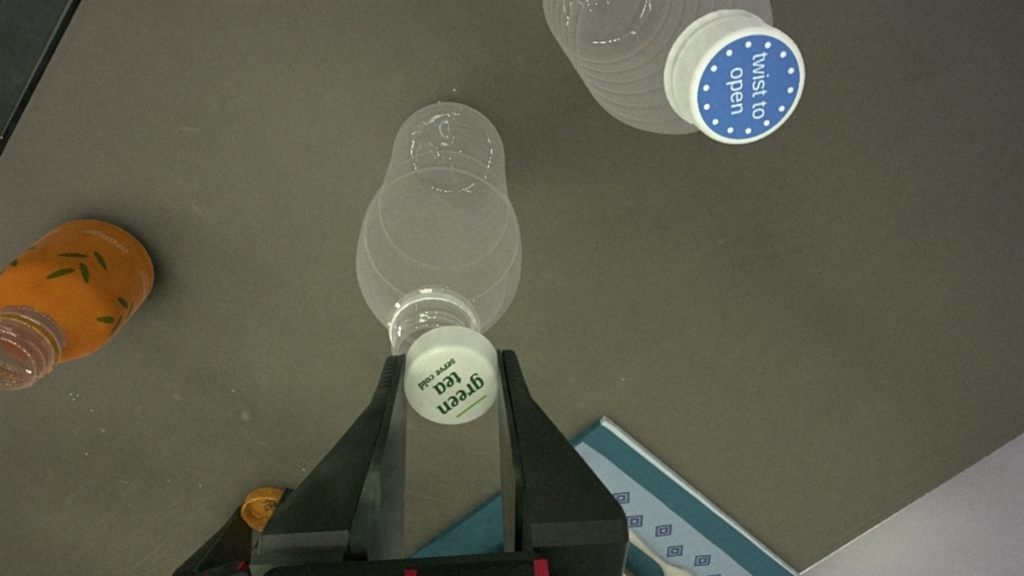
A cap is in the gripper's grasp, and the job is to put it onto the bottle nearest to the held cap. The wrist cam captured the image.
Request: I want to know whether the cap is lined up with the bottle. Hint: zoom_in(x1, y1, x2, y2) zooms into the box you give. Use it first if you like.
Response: zoom_in(370, 270, 570, 470)
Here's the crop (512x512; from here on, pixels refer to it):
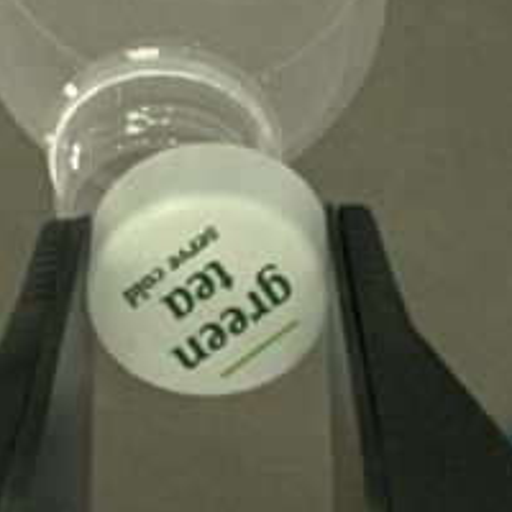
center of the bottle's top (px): (158, 220)
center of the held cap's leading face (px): (210, 245)
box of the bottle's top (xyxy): [60, 140, 253, 295]
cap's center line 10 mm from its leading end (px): (209, 290)
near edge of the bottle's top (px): (162, 139)
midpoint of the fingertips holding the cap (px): (212, 310)
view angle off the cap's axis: 33°
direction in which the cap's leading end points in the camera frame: [-0.07, -0.43, 0.90]
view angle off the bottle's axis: 37°
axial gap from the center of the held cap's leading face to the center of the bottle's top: 1.3 mm
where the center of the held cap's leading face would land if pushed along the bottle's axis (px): (211, 239)
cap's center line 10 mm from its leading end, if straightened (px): (208, 295)
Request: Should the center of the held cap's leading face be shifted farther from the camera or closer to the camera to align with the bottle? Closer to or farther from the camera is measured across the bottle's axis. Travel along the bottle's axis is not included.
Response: closer
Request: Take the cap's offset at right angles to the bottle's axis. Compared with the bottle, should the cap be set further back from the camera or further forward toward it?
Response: Further forward
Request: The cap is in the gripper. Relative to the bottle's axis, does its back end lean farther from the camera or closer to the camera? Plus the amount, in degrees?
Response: 5° closer
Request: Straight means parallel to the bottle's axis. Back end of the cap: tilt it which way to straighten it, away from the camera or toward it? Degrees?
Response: Away from the camera, 5°
